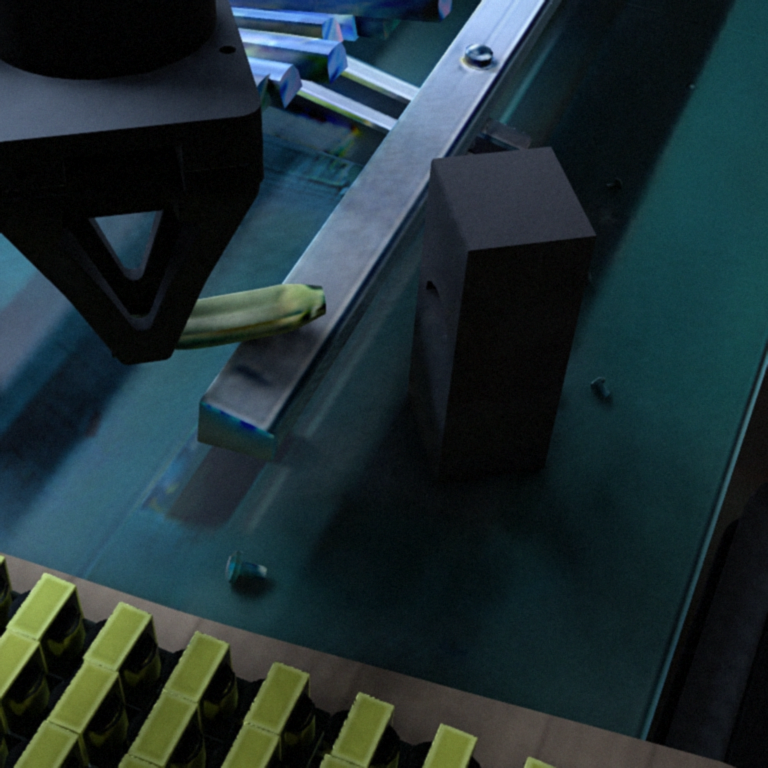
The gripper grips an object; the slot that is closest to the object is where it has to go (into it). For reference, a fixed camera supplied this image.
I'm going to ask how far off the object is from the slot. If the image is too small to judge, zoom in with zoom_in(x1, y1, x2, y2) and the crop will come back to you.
zoom_in(160, 180, 510, 530)
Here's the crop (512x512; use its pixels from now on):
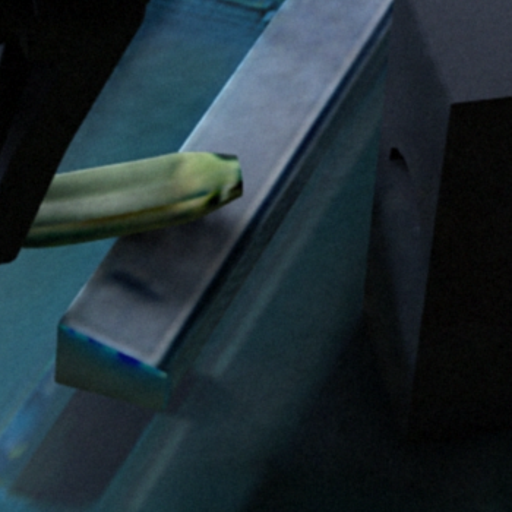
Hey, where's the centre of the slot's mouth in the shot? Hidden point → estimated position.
x=405, y=182
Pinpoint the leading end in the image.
x=240, y=171
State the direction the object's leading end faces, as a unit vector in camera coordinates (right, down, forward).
[0.97, -0.20, 0.12]
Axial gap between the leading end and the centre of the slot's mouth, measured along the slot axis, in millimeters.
34 mm
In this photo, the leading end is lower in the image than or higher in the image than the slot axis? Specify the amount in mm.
higher, 6 mm
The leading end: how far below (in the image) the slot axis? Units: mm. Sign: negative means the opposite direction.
-6
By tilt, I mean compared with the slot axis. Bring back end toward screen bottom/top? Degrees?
Toward screen top, 4°
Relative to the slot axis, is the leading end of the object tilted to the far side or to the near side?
near side
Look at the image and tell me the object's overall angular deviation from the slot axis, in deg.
6°
